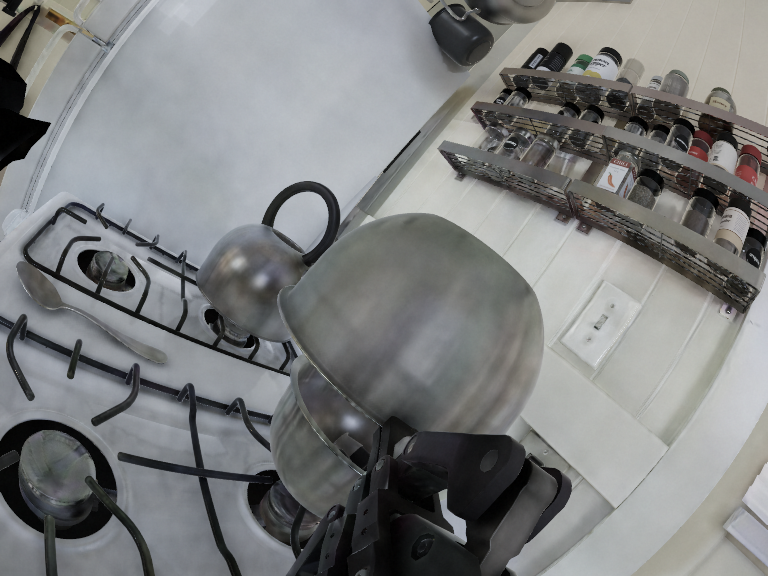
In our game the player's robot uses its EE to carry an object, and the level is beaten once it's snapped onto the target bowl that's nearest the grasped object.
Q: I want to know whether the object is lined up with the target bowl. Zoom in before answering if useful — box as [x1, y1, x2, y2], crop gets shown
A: [150, 196, 530, 576]
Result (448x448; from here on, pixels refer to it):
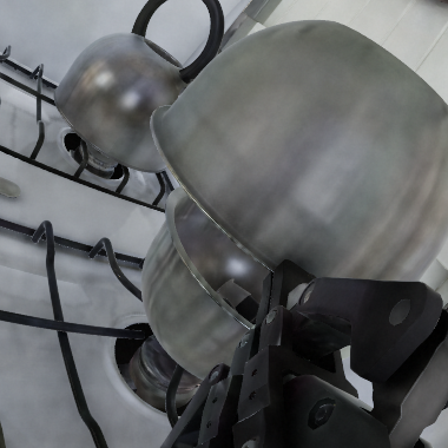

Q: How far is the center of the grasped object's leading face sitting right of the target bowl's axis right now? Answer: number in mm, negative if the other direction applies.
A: -20

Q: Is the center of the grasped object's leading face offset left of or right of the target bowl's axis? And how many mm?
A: 20 mm left

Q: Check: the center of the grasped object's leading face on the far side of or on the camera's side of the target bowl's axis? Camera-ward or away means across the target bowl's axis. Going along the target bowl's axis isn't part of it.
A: Camera's side

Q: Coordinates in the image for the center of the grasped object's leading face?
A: (285, 204)

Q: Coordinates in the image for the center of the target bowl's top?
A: (270, 264)

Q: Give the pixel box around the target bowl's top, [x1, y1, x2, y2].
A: [166, 184, 360, 360]

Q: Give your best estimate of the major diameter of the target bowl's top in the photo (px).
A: 243

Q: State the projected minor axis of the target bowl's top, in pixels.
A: 98

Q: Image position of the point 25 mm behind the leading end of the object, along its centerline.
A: (308, 177)

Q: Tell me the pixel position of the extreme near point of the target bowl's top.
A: (231, 313)

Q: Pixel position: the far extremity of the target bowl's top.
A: (291, 235)

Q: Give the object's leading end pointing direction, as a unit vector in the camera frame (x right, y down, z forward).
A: [-0.61, 0.79, 0.08]

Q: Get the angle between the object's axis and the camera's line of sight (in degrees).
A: 75

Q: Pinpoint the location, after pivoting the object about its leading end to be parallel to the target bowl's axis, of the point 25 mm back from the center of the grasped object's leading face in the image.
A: (308, 177)

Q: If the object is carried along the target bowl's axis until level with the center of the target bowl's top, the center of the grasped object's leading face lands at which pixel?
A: (246, 250)

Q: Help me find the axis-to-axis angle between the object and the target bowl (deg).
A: 0
